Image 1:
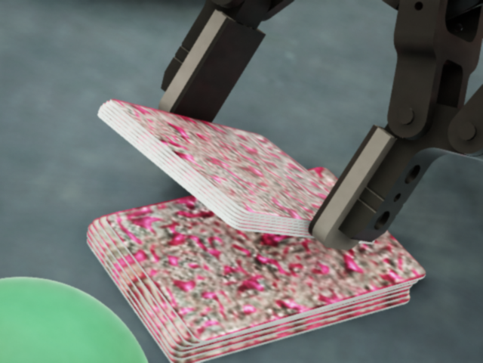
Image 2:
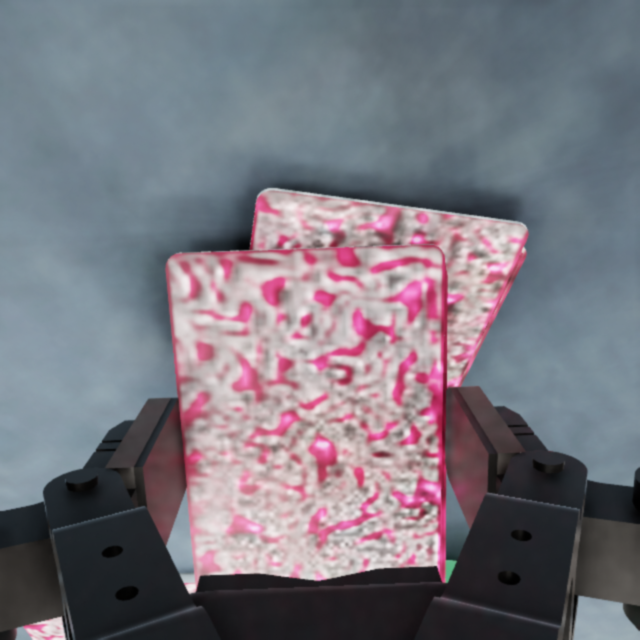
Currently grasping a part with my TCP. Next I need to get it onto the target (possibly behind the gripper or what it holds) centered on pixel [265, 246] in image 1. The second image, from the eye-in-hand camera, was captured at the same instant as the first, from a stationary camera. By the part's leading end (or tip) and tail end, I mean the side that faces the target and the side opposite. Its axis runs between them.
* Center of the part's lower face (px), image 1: [242, 182]
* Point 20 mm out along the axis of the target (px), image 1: [280, 196]
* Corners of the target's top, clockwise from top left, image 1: [93, 214], [326, 164], [431, 276], [190, 346]
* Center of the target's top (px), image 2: [353, 358]
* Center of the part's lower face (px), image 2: [319, 449]
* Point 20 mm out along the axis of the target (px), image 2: [359, 421]
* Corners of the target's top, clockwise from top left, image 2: [257, 185], [537, 226], [417, 472], [218, 455]
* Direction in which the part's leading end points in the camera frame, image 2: [-0.02, -0.27, 0.96]
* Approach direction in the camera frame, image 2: [-0.03, -0.68, 0.73]
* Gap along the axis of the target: 21.9 mm
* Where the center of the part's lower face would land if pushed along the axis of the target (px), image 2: [316, 380]
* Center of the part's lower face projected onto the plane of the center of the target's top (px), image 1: [227, 236]
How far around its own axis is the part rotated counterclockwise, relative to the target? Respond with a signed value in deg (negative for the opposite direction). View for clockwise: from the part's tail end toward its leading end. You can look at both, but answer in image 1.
12.5
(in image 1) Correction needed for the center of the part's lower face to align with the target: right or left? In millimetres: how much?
Right, 12.1 mm
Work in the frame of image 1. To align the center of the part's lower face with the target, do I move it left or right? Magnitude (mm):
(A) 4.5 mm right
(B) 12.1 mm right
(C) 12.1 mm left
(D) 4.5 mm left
B
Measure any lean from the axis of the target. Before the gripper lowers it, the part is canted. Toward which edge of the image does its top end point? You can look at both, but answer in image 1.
Right
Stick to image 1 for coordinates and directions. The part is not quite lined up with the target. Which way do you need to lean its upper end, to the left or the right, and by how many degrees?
To the left, 15.2°
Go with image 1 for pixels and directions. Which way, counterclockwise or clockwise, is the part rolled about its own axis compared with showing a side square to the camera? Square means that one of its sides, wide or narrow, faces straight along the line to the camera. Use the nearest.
Clockwise
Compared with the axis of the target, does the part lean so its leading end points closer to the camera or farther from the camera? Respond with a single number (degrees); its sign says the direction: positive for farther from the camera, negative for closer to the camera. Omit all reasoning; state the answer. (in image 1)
-22.8
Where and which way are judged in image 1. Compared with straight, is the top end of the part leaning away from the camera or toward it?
Away
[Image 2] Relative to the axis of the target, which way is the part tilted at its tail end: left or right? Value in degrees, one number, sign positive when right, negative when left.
0.9
